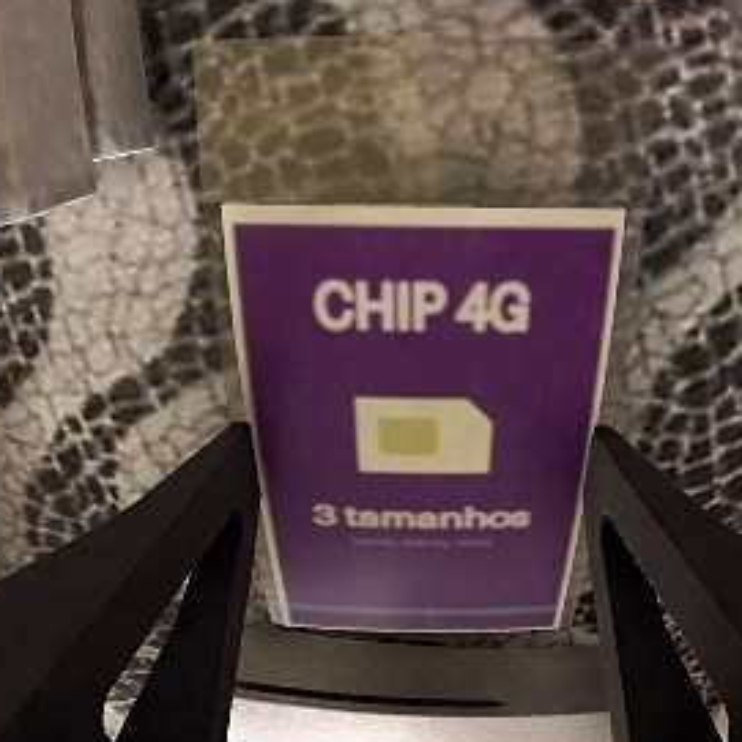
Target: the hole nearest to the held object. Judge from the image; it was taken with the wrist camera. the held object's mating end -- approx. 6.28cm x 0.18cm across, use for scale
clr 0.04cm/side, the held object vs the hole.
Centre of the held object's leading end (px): x=421, y=629
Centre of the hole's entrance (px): x=363, y=699
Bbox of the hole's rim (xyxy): [221, 681, 506, 708]
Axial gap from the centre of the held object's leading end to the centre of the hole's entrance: 21.5 mm
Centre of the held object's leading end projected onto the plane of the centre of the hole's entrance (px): x=416, y=691
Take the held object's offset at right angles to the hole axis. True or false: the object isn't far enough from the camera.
False
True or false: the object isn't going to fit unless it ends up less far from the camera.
True
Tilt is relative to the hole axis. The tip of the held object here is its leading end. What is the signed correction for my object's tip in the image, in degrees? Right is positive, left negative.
-3°
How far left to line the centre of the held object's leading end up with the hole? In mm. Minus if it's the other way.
11.6
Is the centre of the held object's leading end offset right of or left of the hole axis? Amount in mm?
11.6 mm right
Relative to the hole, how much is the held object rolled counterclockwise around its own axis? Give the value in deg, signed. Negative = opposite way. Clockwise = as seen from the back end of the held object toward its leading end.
0
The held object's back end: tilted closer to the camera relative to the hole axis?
Yes
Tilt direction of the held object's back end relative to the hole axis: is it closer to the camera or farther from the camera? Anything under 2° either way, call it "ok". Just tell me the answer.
Closer
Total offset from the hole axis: 12.1 mm
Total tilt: 9°
